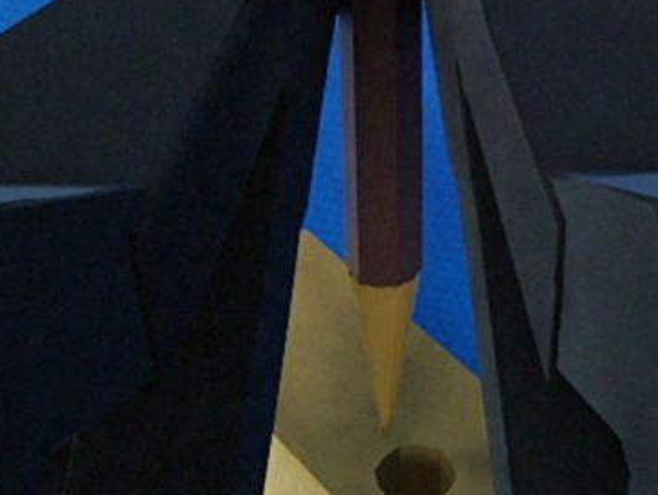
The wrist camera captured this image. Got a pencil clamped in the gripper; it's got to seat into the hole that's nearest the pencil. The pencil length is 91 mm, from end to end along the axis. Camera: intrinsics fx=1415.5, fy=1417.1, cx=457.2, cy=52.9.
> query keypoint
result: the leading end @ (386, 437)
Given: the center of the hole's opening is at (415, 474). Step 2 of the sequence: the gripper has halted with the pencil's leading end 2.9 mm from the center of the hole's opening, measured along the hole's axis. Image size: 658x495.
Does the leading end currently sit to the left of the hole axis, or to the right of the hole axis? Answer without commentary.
left
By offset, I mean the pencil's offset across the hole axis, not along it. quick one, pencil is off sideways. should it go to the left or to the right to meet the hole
to the right
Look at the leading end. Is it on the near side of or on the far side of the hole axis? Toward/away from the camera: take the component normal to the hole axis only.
far side
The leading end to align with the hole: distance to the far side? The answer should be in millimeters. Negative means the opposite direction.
-2.2
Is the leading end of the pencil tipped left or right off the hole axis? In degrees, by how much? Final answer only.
0.3° left
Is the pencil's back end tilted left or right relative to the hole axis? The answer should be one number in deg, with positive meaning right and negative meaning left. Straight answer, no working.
0.3
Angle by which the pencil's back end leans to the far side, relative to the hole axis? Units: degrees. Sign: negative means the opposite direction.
5.0
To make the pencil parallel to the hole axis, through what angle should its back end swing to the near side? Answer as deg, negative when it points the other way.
5.0
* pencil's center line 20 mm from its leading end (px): (383, 266)
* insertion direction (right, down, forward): [-0.01, 0.86, 0.51]
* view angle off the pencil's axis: 49.2°
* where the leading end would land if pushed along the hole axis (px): (387, 458)
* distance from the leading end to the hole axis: 3.5 mm
